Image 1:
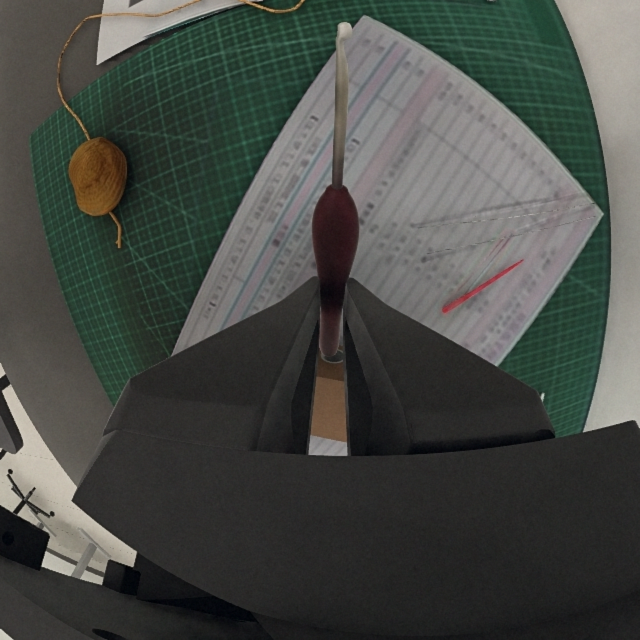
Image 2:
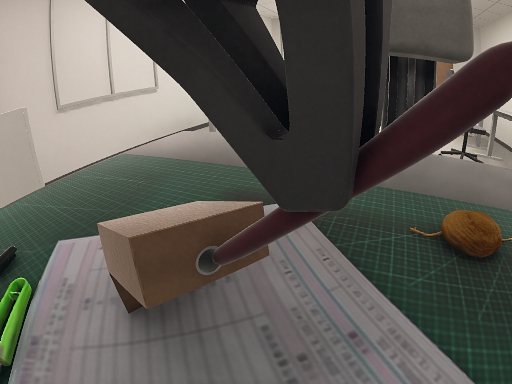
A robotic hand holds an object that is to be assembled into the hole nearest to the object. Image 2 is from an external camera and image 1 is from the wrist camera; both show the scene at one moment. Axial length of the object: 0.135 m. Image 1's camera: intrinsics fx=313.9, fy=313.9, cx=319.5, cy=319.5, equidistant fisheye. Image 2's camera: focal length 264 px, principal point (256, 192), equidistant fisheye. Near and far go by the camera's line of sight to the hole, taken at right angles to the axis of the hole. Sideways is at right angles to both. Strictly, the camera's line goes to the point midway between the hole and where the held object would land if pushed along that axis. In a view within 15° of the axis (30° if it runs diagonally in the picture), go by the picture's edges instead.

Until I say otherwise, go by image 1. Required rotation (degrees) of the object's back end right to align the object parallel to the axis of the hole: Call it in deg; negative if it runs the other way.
-1

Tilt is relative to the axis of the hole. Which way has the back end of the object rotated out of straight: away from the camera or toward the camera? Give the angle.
Toward the camera, 27°
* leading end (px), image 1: (328, 352)
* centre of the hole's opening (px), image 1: (333, 355)
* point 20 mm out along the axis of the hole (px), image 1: (335, 323)
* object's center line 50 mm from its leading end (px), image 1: (331, 301)
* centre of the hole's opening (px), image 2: (210, 260)
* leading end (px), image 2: (219, 257)
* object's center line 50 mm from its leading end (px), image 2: (314, 201)
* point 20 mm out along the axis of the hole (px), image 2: (248, 271)
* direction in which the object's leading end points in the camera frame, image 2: [-0.51, 0.43, 0.74]
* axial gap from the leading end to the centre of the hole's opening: 2.3 mm
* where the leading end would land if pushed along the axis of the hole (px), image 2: (215, 256)
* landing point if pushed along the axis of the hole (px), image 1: (328, 355)

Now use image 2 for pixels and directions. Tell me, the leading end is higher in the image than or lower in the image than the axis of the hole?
higher

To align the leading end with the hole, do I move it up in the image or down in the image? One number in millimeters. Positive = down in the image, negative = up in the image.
1.8

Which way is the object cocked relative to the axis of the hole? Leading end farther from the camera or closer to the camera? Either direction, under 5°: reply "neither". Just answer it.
farther

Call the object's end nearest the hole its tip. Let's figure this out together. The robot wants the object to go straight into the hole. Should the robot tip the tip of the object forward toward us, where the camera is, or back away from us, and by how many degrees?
Forward toward us, 19 degrees.
